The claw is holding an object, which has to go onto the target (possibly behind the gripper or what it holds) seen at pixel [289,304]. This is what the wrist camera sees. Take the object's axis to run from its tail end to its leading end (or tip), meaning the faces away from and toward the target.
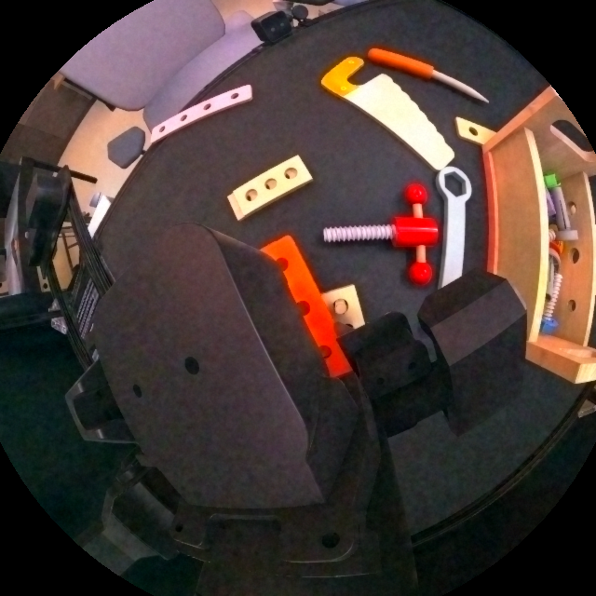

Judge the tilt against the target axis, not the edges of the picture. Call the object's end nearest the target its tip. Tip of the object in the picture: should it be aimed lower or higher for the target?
higher
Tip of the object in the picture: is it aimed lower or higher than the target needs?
lower
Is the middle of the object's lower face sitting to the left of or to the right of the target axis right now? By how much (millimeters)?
17.7 mm right
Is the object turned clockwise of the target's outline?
No.
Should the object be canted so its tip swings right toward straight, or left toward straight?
Left
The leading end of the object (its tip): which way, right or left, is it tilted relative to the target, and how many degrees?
Right, 4°
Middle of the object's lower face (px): (305, 308)
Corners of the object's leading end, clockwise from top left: (258, 255), (291, 235), (355, 366), (318, 381)
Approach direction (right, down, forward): [0.17, -0.09, 0.98]
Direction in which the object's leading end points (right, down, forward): [0.25, 0.01, 0.97]
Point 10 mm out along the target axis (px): (286, 305)
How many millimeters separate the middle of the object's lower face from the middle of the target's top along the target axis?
Hard to tell when looking along the axis: probably 11 to 32 mm. A look from the side would help.
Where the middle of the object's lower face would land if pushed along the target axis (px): (309, 304)
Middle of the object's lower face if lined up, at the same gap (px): (282, 308)
